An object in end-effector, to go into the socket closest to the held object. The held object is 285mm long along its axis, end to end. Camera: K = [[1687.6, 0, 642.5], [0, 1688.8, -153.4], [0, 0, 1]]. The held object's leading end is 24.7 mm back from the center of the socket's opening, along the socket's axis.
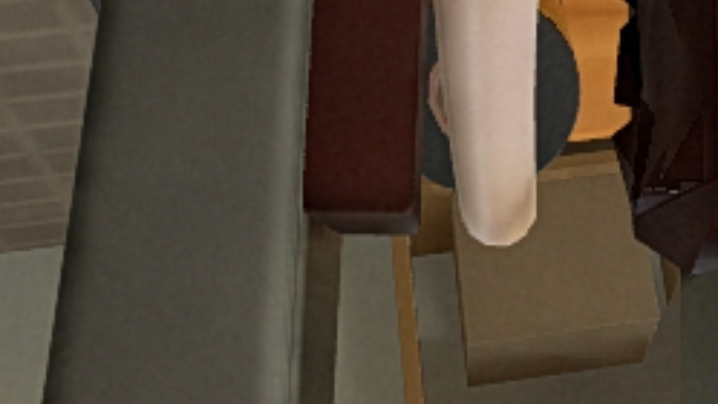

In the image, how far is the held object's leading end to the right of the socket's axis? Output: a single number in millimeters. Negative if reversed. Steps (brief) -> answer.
Leading end at [498, 208], socket at [479, 93]
Gap along the axis ≈ 24.7 mm
Pushed straight in, it lands at [498, 159]
Its miss has a component of 19.3 px to the right
Scale that way ≈ 7.8 px/mm
Offset = 19.3 / 7.8 = 2.5 mm
Answer: +2.5
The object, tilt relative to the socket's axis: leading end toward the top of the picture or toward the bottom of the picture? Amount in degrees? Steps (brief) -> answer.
Leading end at [498, 208]
50 mm back along its center line: [489, 61]
If it were straight, that would be at [497, 357]
The difference has a component of 278.0 px toward the top of the picture
At about 11.47 px/mm, that's 278.0 / 11.47 = 24.2 mm
Its rear end leans asin(24.2 / 50) = 29° that way, so its leading end points toward the bottom of the picture
Answer: 29° down
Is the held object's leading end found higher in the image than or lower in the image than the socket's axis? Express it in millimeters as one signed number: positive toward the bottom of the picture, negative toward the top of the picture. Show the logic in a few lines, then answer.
Leading end at [498, 208], socket at [479, 93]
Gap along the axis ≈ 24.7 mm
Pushed straight in, it lands at [498, 159]
Its miss has a component of 66.4 px toward the bottom of the picture
Scale that way ≈ 7.71 px/mm
Offset = 66.4 / 7.71 = 8.6 mm
Answer: +8.6
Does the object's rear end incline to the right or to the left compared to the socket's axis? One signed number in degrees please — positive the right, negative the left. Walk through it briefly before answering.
Leading end at [498, 208]
50 mm back along its center line: [489, 61]
If it were straight, that would be at [497, 357]
The difference has a component of 7.5 px to the left
At about 11.62 px/mm, that's 7.5 / 11.62 = 0.6 mm
Its rear end leans asin(0.6 / 50) = 1° that way, so its leading end points to the right
Answer: -1
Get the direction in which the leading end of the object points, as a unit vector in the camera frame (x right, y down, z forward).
[-0.06, 0.45, 0.89]
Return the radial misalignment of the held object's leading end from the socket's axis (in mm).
9.0
